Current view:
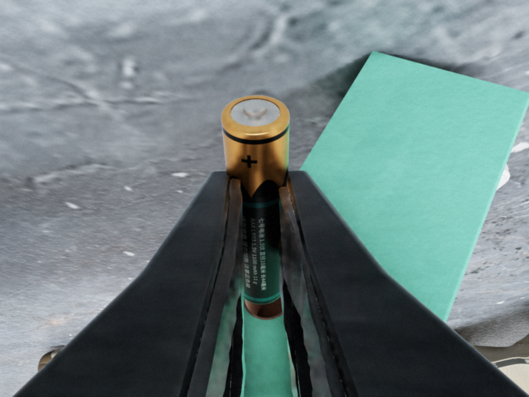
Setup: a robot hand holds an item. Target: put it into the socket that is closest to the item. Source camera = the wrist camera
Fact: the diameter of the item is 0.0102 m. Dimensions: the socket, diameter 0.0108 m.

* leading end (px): (261,285)
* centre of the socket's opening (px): (266,295)
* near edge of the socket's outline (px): (274,316)
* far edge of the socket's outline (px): (259,274)
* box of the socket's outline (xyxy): [244, 273, 289, 317]
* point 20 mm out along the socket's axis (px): (254,260)
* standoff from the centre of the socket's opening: 11.1 mm
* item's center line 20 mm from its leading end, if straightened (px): (246,245)
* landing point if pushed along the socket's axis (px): (267,302)
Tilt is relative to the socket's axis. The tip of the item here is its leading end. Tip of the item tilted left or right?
Left
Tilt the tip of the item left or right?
Right
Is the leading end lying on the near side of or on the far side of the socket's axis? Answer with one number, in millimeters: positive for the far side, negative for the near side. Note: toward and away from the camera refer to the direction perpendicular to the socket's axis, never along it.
-1.9
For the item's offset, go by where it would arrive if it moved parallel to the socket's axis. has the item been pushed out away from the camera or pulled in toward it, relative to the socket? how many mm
pulled in toward the camera, 1.9 mm
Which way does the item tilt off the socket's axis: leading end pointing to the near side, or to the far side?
near side
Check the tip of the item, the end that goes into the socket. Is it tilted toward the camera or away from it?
Toward the camera
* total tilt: 16°
